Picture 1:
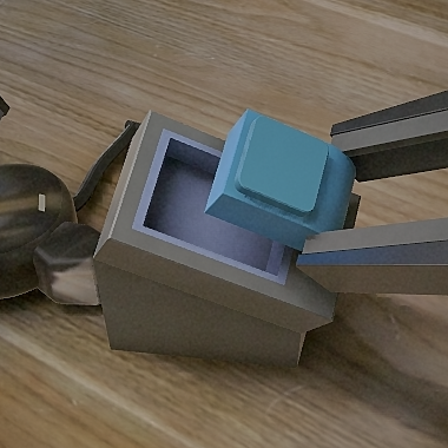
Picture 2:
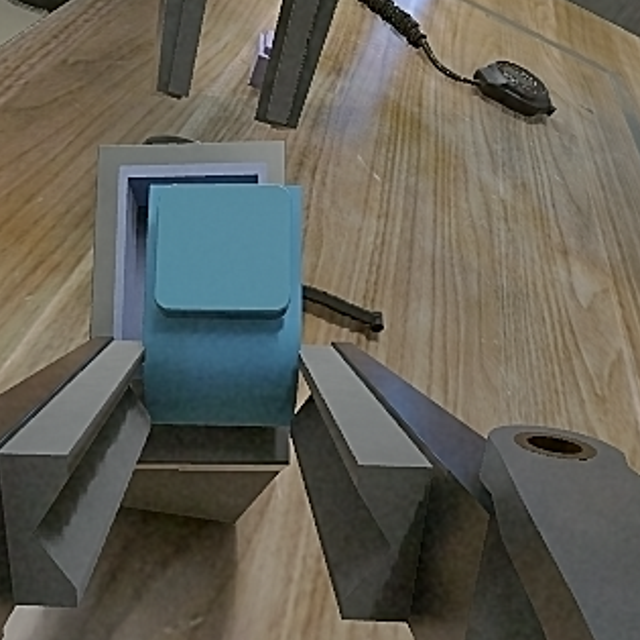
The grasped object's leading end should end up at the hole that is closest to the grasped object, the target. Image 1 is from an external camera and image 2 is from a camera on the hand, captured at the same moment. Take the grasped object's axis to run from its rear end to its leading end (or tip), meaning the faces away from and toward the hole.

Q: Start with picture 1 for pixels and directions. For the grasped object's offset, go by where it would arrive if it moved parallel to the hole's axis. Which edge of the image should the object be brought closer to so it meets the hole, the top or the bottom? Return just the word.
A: bottom
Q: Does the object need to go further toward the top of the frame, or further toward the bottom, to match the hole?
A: Further toward the bottom
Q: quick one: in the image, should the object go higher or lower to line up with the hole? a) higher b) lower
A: b
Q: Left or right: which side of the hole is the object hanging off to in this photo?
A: right
